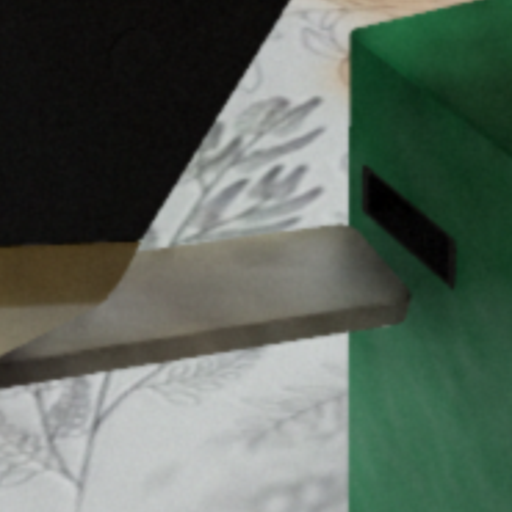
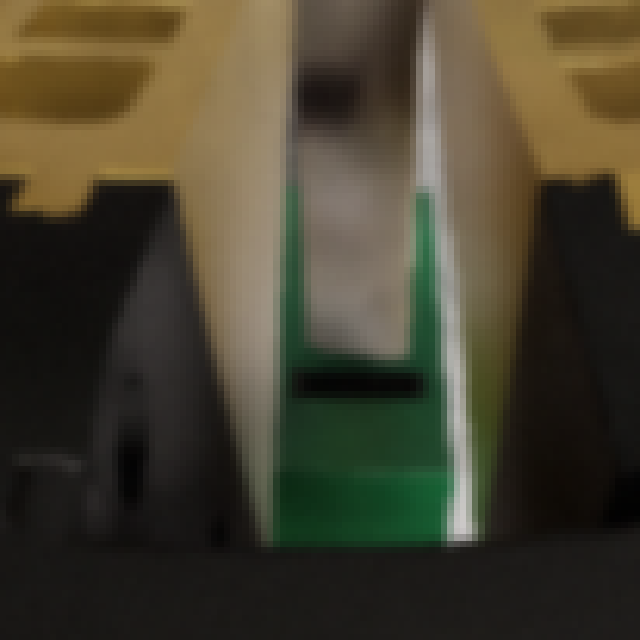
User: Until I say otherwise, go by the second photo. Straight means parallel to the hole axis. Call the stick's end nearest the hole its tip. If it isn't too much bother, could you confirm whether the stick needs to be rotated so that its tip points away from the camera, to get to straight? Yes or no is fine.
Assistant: No
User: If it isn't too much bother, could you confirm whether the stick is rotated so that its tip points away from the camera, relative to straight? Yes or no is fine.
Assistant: Yes
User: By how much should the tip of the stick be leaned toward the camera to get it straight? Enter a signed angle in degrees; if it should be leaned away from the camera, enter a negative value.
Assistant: 8.3°
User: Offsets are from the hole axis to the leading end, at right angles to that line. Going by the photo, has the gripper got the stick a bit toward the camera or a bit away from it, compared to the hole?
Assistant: A bit away from the camera, 4 mm.
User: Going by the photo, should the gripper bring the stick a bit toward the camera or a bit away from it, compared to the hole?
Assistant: A bit toward the camera, 4 mm.
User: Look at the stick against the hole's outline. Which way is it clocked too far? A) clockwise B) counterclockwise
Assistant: A
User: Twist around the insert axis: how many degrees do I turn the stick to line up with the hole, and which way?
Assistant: 8.6°, counterclockwise
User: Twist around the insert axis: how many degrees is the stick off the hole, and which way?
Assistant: 8.6°, clockwise
